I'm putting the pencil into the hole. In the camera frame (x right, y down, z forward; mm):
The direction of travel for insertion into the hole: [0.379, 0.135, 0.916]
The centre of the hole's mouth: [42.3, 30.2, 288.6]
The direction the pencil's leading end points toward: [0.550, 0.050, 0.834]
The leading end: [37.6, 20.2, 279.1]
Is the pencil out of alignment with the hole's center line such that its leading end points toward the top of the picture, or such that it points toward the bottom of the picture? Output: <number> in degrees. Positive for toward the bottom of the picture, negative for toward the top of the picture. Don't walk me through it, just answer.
-4

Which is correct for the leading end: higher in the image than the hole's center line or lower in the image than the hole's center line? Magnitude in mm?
Higher, 8.6 mm

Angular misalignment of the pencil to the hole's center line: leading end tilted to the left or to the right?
Right
